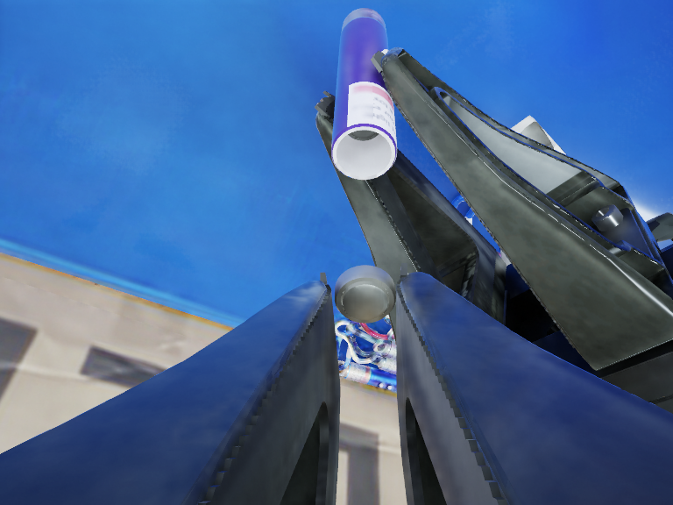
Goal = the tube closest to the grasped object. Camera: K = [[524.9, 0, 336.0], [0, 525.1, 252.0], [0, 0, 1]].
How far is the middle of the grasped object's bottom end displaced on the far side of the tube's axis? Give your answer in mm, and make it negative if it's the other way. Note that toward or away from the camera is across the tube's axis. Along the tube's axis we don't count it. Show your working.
Leading end at (364, 288), tube at (363, 153)
Gap along the axis ≈ 35.2 mm
Pushed straight in, it lands at (362, 155)
Its miss has a component of 1.3 px to the far side
Scale that way ≈ 4.38 px/mm
Offset = 1.3 / 4.38 = 0.3 mm
So: 0.3

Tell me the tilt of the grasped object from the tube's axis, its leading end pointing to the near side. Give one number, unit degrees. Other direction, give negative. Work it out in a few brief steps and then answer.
If it were straight, the grasped object would be seen about 47° from end-on
It's seen about 37° from end-on
Its back end leans 47 - 37 = 10° to the near side, so its leading end points to the far side
So: -10
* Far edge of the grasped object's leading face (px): (365, 311)
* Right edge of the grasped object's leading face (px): (394, 287)
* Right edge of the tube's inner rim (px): (391, 153)
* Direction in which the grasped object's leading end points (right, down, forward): [0.03, -0.54, 0.84]
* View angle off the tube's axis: 33°
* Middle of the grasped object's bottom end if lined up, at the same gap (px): (367, 287)
